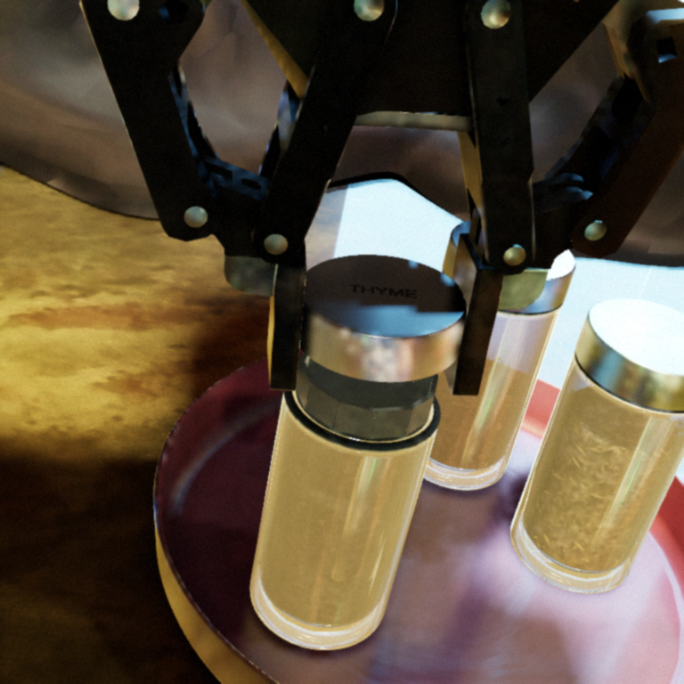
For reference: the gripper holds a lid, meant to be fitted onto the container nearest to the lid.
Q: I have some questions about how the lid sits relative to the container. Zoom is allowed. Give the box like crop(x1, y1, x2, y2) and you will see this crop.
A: crop(230, 160, 530, 460)
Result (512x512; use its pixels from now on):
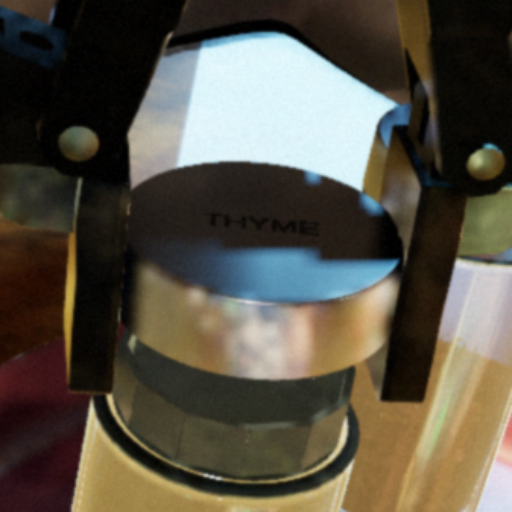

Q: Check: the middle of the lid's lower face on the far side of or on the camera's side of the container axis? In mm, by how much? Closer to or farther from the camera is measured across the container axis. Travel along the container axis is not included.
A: Camera's side, 1.6 mm

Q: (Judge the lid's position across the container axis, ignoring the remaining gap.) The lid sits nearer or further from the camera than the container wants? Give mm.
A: Nearer, 1.6 mm.

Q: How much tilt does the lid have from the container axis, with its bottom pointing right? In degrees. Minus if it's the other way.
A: 5

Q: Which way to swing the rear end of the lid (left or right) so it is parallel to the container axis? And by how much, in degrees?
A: Right, 5°

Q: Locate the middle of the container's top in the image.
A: (238, 355)

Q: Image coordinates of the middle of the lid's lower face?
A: (252, 299)

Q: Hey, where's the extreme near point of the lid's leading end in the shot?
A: (234, 377)

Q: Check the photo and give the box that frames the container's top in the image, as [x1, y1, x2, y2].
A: [120, 290, 354, 430]

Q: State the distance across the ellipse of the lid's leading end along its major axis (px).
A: 287 px

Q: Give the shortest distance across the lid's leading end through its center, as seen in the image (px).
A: 149 px

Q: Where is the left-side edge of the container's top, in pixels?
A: (120, 328)

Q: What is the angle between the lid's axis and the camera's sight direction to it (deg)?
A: 59°

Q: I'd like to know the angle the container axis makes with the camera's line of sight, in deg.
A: 57°

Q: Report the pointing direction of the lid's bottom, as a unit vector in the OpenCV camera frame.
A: [-0.08, 0.85, 0.53]

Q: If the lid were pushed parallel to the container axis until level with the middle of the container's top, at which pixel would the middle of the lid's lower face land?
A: (237, 361)

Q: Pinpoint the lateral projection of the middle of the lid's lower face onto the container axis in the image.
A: (252, 293)
